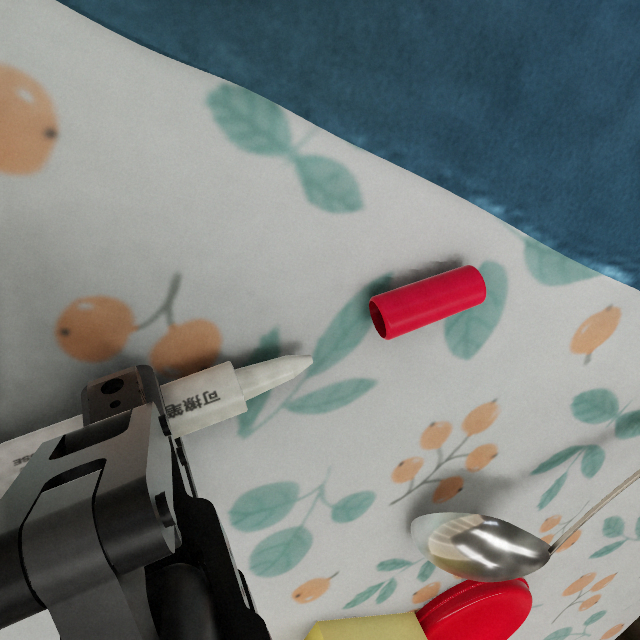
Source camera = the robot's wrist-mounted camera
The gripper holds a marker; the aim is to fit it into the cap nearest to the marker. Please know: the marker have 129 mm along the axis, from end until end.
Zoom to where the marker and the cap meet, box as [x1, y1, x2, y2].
[170, 230, 400, 460]
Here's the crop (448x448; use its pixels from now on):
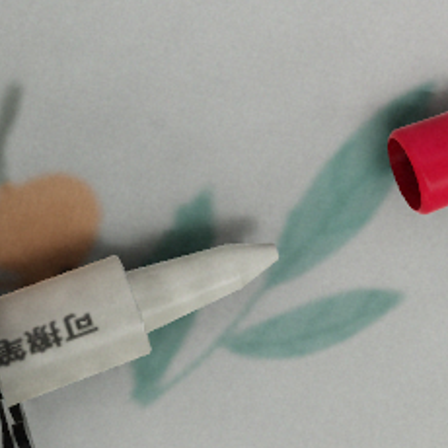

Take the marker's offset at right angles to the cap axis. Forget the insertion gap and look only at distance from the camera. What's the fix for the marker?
Move it toward the camera.

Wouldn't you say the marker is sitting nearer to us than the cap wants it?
No

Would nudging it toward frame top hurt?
No

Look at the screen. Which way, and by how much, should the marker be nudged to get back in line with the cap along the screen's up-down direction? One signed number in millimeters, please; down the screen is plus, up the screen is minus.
-5 mm

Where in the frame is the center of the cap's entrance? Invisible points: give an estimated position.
[404, 174]

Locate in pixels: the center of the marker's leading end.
[276, 250]

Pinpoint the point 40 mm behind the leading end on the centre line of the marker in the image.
[53, 333]

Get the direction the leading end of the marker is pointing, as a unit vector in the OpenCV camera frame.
[0.92, -0.33, 0.22]

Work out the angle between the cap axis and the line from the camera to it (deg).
74°

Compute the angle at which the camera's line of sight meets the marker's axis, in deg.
79°

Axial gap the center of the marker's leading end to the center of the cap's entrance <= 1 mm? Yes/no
no

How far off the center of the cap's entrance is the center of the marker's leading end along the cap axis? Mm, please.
25 mm

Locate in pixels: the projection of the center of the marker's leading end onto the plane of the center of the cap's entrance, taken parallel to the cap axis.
[403, 203]

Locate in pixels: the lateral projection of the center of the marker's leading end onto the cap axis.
[272, 222]
